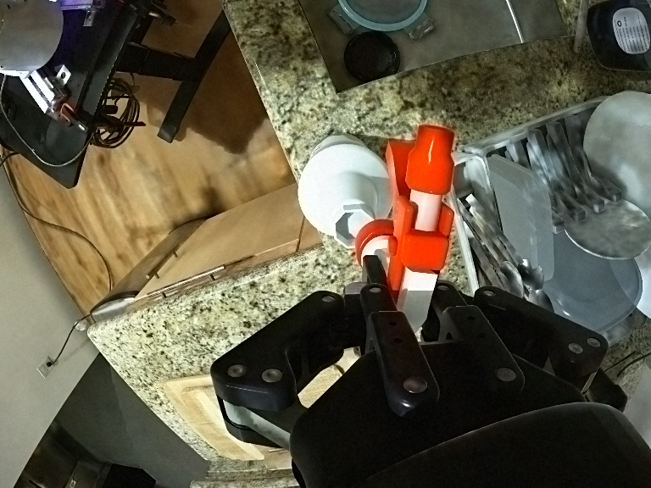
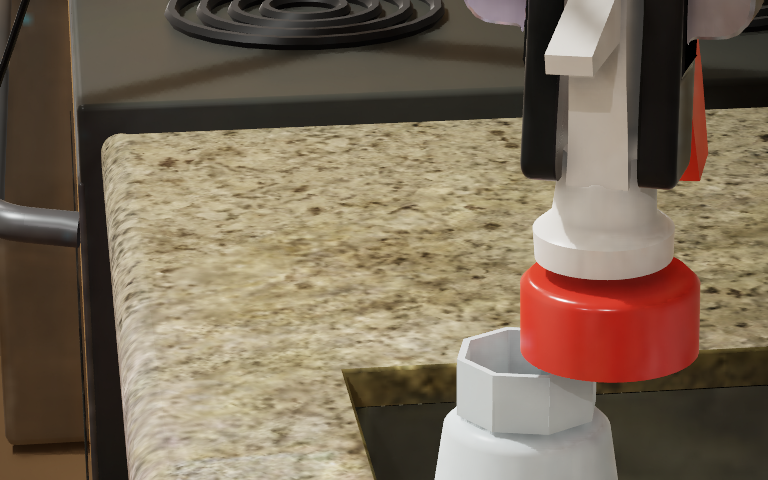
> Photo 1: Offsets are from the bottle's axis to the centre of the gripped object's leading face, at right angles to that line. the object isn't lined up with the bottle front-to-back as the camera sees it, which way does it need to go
forward, toward the camera
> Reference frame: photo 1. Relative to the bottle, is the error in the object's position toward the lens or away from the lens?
Away from the lens
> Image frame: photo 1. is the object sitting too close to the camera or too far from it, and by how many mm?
too far from the camera, 12.3 mm
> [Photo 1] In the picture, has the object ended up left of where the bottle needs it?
No
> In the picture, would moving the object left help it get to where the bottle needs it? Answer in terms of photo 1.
Yes
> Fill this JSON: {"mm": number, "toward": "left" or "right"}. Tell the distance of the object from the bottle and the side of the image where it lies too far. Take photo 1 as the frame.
{"mm": 13.8, "toward": "right"}
